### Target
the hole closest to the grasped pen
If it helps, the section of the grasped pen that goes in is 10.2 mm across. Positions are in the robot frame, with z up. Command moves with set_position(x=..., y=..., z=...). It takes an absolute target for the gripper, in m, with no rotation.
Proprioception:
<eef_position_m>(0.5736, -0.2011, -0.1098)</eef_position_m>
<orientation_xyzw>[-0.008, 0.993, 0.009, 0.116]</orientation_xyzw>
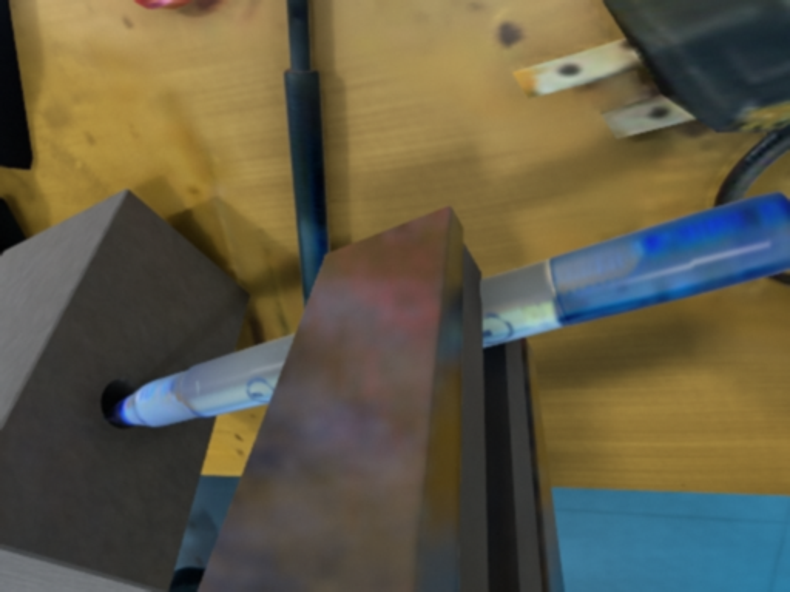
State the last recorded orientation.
[-0.008, 0.993, 0.009, 0.116]
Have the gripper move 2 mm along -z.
set_position(x=0.5736, y=-0.2011, z=-0.1118)
